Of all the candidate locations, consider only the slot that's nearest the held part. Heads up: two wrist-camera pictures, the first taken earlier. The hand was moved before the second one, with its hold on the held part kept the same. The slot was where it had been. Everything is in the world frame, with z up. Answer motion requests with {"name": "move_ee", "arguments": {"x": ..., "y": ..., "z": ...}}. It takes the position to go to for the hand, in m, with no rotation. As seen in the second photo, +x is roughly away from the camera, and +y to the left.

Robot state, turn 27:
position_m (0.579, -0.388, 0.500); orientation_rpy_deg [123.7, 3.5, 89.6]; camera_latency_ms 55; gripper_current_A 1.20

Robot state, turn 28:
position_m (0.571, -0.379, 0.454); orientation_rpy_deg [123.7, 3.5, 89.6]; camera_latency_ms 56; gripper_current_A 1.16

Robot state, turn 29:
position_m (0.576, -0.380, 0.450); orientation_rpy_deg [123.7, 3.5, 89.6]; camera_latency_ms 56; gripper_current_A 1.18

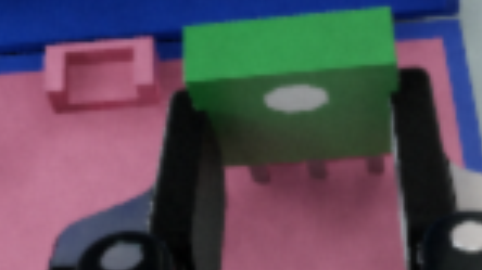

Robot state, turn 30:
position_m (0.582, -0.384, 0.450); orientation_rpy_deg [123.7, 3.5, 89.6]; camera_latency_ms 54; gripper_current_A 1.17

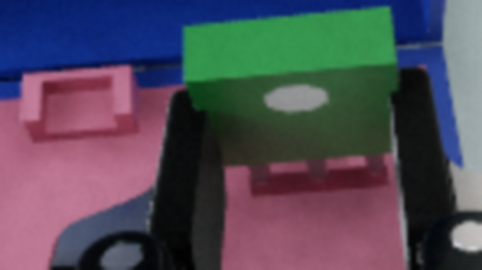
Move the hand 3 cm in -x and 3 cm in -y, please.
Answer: {"name": "move_ee", "arguments": {"x": 0.552, "y": -0.414, "z": 0.450}}
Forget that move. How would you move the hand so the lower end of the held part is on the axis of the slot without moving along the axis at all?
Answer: {"name": "move_ee", "arguments": {"x": 0.582, "y": -0.384, "z": 0.450}}
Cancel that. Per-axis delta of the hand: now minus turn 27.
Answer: (0.003, 0.004, -0.050)
